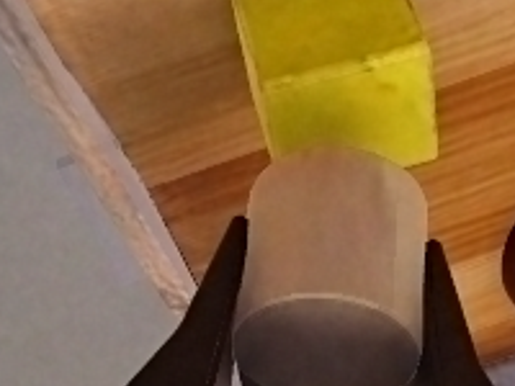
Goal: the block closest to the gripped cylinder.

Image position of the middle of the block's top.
(354,128)

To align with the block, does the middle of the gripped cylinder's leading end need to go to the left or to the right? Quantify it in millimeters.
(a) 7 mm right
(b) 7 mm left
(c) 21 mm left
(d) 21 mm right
a

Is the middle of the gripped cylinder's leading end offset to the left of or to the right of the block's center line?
Left

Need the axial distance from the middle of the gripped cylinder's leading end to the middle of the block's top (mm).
16 mm

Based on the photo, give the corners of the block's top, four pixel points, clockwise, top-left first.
(258,93), (430,47), (440,159), (285,202)

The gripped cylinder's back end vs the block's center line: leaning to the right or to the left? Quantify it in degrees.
Left, 17°

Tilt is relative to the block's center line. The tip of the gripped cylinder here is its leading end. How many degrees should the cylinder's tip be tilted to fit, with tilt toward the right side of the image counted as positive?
-17°

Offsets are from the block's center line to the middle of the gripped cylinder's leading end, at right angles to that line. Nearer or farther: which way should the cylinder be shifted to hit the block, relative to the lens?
Farther

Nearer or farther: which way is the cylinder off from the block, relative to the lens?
Nearer

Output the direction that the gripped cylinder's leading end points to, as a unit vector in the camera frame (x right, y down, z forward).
[0.07, -0.76, 0.64]

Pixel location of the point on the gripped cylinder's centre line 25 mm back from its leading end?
(327,328)

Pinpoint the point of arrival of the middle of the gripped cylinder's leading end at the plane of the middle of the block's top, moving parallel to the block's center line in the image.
(315,134)

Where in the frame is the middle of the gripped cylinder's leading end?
(338,204)
